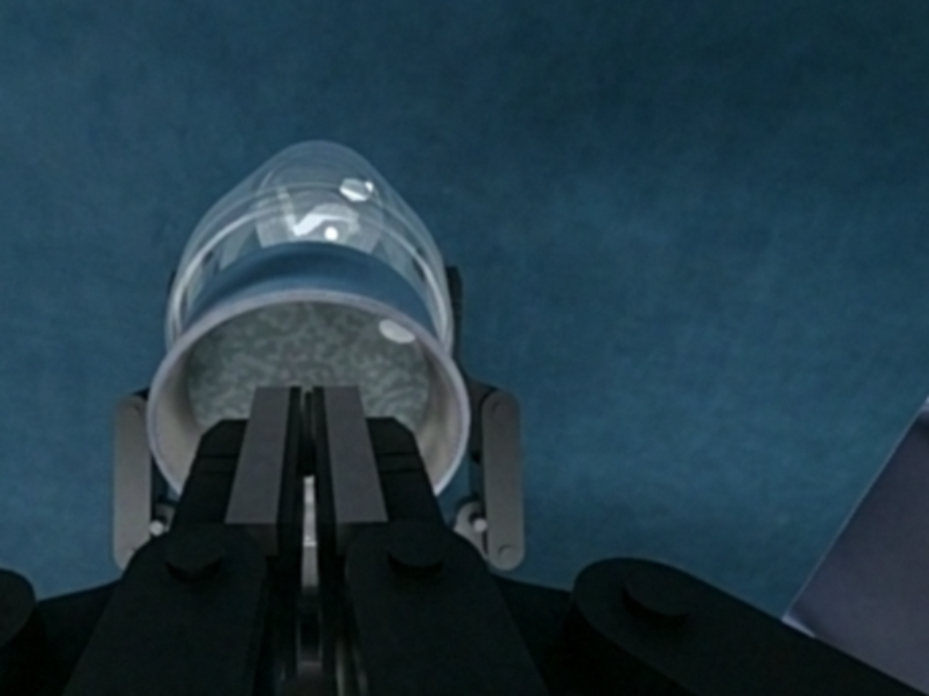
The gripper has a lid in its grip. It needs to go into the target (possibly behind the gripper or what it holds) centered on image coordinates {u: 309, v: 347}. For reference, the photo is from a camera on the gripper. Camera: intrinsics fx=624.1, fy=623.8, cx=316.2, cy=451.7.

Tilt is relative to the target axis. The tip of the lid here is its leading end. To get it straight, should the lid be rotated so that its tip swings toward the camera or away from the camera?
Away from the camera
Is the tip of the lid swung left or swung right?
It's swung left.
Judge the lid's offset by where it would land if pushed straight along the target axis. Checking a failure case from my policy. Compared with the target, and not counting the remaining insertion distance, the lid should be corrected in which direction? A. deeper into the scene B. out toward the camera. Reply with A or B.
A
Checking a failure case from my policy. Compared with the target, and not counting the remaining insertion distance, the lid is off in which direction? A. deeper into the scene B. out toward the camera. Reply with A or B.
B
